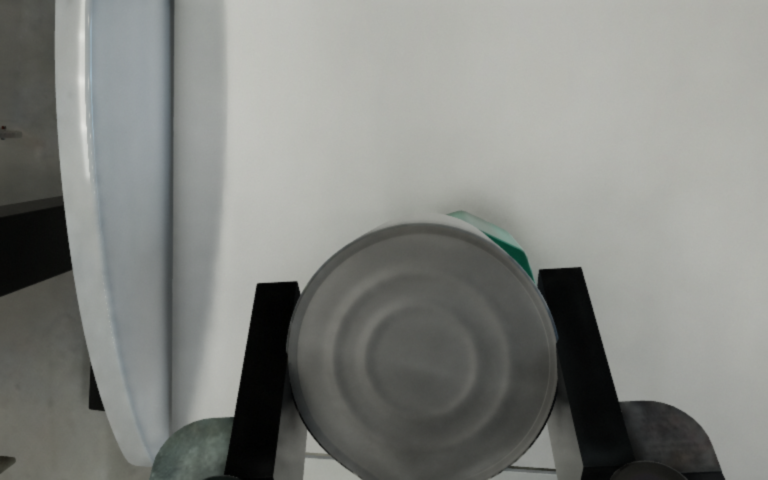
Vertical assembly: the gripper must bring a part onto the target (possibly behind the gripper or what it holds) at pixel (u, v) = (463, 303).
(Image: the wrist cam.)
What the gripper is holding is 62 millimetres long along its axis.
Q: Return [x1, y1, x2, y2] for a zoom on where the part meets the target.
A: [120, 30, 570, 480]
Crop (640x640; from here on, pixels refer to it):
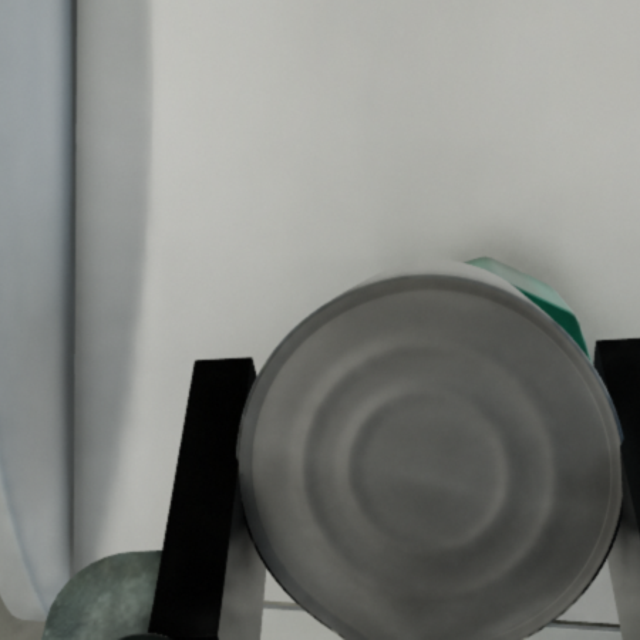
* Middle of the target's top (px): [488, 389]
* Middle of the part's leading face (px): [435, 386]
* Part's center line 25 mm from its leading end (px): [432, 412]
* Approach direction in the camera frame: [0.06, -0.14, 0.99]

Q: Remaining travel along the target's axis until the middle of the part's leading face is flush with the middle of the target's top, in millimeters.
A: Can't tell exactly when looking along the axis: probably 7 to 27 mm. A side view would settle it.
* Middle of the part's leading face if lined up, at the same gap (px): [493, 410]
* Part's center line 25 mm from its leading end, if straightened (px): [435, 425]
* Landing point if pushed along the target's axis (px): [435, 367]

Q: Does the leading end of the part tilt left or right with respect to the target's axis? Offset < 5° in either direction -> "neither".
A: neither

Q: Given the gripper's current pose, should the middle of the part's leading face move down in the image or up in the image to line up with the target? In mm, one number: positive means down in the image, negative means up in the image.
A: 4.0

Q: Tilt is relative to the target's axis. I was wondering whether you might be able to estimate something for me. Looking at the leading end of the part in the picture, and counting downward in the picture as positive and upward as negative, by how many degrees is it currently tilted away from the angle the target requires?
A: +4°

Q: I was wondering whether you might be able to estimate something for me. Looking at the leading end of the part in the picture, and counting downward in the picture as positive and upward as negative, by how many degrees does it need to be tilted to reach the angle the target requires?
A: -4°
